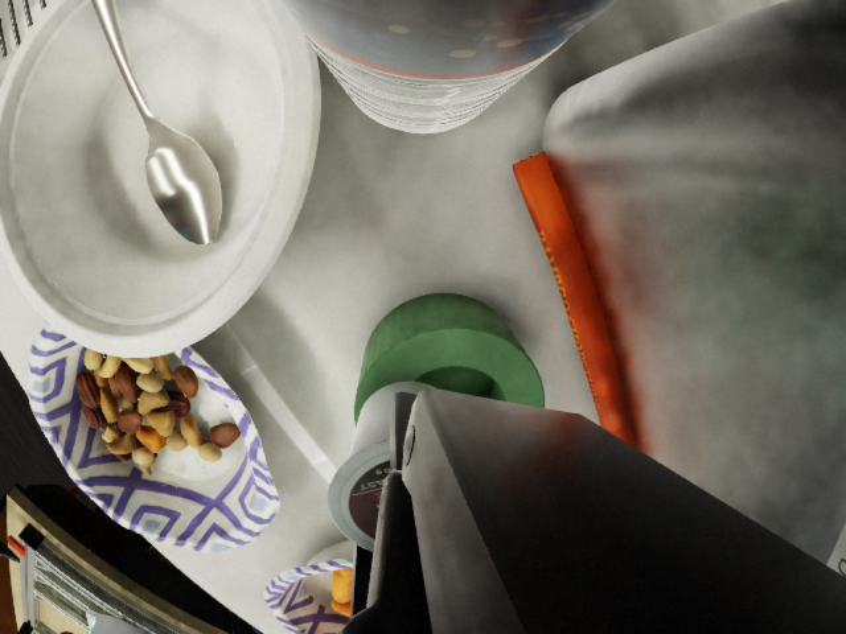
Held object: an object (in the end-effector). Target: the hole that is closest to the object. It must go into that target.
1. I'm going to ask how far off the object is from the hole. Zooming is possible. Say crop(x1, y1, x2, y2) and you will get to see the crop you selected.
crop(230, 240, 590, 600)
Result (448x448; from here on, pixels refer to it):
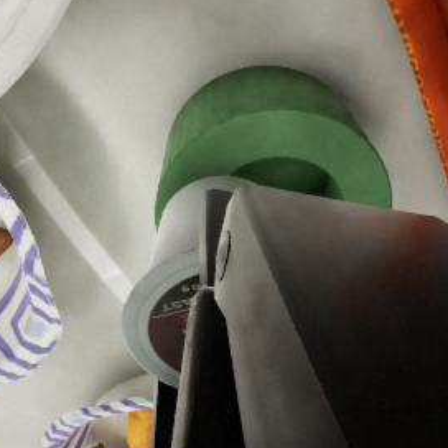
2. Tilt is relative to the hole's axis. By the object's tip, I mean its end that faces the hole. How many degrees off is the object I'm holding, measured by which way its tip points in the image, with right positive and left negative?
-2°
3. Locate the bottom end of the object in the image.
[220, 226]
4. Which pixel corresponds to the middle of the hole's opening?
[276, 221]
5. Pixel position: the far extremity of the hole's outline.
[280, 276]
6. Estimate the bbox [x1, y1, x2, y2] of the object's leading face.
[160, 174, 280, 272]
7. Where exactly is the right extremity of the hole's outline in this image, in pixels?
[346, 211]
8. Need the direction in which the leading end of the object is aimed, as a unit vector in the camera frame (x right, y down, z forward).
[-0.09, -0.33, 0.94]
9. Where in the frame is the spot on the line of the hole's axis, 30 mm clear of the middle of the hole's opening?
[289, 284]
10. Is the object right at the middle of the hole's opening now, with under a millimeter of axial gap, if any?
Yes
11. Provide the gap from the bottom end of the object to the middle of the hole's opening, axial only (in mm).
0.8
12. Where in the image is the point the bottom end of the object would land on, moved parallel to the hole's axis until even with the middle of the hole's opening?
[220, 225]
